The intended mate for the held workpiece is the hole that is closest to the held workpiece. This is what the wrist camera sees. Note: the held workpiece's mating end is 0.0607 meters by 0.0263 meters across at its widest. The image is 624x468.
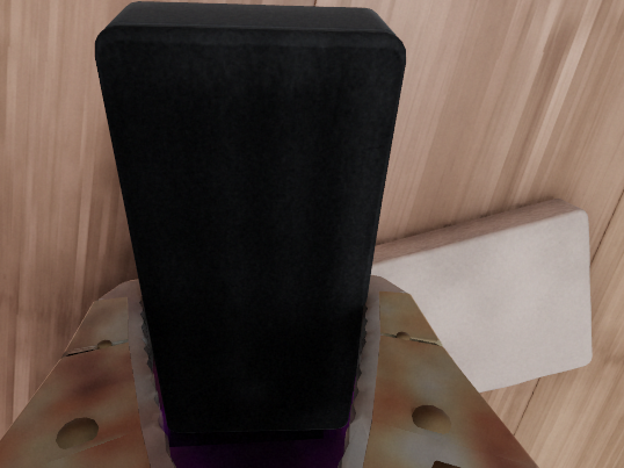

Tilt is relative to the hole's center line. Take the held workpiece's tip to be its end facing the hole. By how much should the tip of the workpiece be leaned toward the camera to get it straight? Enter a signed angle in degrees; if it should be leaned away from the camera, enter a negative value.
15.6°

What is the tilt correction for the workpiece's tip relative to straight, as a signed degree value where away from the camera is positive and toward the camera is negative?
-15.6°

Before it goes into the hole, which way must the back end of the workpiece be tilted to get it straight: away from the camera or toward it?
The back end must be tilted 15.6° away from the camera.

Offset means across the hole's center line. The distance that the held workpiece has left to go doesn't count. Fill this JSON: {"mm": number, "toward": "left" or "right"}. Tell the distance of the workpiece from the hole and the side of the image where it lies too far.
{"mm": 5, "toward": "right"}

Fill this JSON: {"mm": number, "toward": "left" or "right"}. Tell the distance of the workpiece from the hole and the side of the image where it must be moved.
{"mm": 5, "toward": "left"}

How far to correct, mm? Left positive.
5 mm
